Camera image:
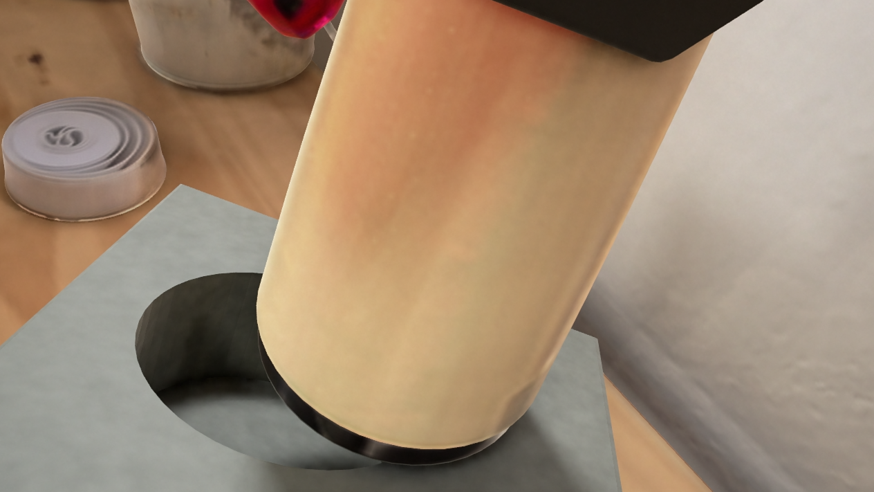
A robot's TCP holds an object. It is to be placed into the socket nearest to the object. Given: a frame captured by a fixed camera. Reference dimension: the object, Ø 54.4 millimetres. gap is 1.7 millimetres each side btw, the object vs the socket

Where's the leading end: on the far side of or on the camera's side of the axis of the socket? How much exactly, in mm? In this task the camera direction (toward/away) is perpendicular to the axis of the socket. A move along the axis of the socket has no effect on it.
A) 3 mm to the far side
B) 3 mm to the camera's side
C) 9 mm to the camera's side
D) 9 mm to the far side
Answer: A
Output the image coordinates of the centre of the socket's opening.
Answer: (294, 357)
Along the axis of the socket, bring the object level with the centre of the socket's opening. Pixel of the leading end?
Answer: (381, 380)
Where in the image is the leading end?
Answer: (397, 343)
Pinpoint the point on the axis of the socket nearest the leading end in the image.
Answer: (307, 318)
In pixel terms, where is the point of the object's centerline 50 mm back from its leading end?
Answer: (480, 133)
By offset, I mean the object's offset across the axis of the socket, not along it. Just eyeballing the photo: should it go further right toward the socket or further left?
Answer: It should go further left.
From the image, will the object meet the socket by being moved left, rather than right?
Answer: Yes
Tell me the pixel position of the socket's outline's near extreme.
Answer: (247, 455)
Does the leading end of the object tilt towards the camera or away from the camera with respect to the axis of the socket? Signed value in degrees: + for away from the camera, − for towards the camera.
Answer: +16
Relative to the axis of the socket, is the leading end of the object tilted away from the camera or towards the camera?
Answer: away
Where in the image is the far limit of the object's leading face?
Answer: (423, 255)
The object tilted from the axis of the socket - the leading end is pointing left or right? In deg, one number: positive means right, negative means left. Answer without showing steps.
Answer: +1
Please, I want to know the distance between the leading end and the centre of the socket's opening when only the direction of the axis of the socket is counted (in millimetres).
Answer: 9 mm
